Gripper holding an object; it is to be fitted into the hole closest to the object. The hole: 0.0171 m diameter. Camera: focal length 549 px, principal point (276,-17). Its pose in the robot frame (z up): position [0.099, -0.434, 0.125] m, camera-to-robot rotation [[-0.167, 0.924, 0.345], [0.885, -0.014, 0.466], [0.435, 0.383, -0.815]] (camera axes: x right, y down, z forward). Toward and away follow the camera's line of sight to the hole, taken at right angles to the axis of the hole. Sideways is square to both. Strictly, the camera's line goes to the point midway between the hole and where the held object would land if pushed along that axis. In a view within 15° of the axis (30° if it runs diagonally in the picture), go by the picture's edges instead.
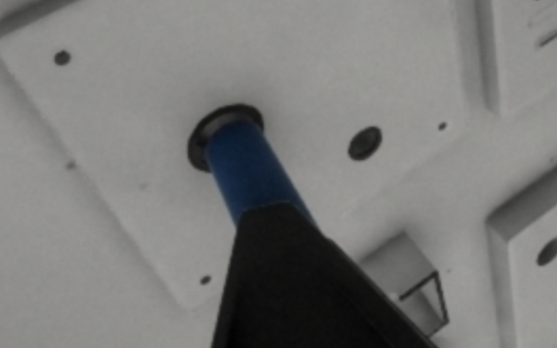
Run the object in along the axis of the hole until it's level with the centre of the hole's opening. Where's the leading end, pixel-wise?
(230,138)

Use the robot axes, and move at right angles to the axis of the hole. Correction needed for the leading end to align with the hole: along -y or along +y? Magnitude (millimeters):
-y, 0.9 mm

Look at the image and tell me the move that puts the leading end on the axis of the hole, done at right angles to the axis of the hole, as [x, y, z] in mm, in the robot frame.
[0.3, -0.9, 0.0]

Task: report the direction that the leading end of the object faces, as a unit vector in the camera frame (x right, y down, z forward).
[-0.39, -0.40, 0.83]

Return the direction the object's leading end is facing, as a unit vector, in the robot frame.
[-0.02, 0.04, -1.00]

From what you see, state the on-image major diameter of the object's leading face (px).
63 px

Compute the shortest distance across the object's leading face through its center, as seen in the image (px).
44 px

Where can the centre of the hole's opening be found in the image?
(226,139)

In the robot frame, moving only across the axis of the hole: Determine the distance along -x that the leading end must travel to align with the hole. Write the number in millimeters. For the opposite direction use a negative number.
-0.3

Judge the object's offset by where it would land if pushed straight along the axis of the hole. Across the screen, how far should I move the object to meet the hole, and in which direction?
1.0 mm to the left

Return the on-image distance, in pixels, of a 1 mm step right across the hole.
3.9

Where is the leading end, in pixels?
(233,144)

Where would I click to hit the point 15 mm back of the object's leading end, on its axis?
(254,184)

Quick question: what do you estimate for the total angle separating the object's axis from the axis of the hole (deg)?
3 degrees
